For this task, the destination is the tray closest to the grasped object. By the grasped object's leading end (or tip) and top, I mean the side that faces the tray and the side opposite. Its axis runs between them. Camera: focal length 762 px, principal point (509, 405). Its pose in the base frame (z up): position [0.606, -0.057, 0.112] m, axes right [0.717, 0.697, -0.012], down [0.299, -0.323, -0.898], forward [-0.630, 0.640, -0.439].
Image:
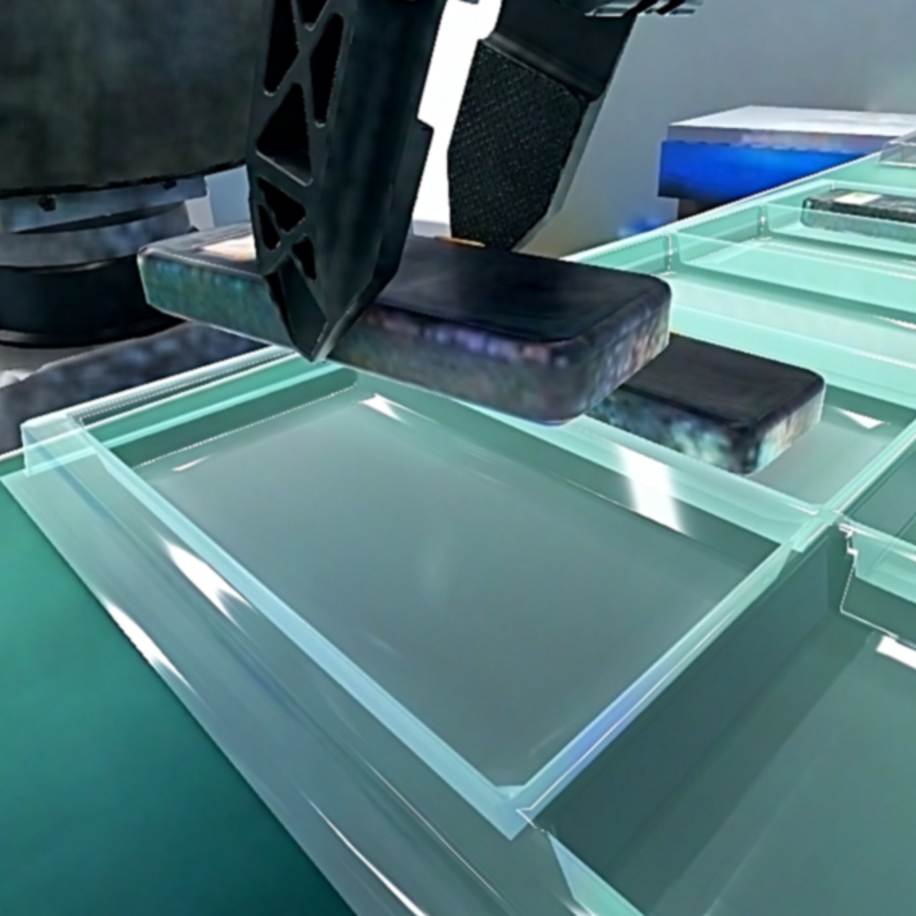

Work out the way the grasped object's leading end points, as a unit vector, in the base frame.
[-0.01, 0.01, -1.00]
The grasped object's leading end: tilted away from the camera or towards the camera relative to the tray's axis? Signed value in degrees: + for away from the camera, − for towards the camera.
1
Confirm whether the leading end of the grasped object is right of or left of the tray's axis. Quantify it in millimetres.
Right, 0.7 mm
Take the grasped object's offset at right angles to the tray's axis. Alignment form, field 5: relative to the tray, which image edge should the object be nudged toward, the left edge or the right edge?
Left edge
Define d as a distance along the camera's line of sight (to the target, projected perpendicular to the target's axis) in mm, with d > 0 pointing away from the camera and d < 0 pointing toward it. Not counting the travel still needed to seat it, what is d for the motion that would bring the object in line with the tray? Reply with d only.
-15.0
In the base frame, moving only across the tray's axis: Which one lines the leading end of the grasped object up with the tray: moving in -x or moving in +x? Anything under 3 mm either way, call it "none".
+x
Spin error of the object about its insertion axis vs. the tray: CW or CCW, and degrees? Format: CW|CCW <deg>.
CCW 11
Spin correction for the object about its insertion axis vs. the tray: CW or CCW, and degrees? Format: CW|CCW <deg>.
CW 11
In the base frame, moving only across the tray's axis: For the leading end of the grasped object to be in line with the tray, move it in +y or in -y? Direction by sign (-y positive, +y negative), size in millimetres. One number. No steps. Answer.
9.4
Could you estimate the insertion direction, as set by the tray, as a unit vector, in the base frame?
[0.00, 0.00, -1.00]
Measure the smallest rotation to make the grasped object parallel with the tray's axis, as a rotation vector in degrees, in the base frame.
[0, -1, 0]
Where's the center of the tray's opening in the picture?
(396, 461)
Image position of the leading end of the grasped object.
(388, 328)
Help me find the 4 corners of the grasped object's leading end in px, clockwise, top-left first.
(142, 310), (286, 264), (671, 348), (564, 437)
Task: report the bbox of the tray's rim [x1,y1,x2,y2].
[71, 330, 813, 802]
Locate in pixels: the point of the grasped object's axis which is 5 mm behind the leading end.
(386, 306)
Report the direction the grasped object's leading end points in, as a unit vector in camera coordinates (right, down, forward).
[0.01, 0.89, 0.45]
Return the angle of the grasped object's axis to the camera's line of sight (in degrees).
69°
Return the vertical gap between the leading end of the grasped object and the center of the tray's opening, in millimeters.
25.1 mm
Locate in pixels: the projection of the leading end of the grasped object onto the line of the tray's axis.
(387, 353)
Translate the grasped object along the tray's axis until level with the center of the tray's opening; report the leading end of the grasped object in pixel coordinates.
(397, 429)
